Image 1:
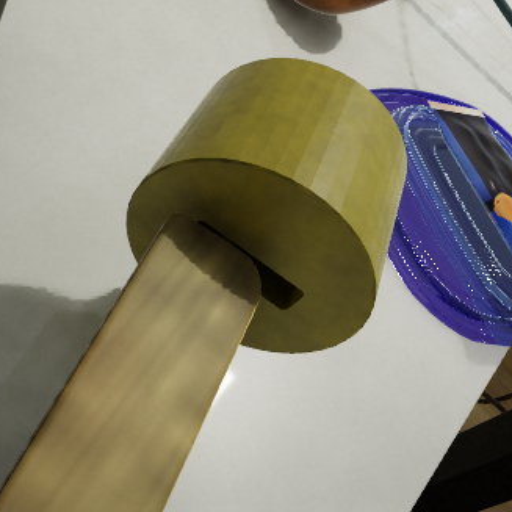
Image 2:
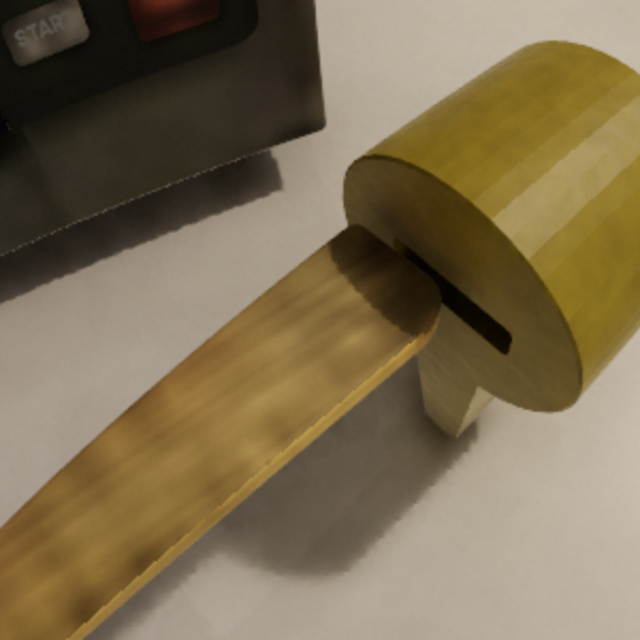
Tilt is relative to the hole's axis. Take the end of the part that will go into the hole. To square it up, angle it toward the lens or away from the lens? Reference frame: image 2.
Toward the lens

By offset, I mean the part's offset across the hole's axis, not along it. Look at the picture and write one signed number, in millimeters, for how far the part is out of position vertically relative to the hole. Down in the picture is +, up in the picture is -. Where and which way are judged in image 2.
-10 mm

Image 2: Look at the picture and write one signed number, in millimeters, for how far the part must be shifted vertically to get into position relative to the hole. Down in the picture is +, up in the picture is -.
+10 mm

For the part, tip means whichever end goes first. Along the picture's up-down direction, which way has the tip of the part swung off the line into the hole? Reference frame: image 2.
Downward
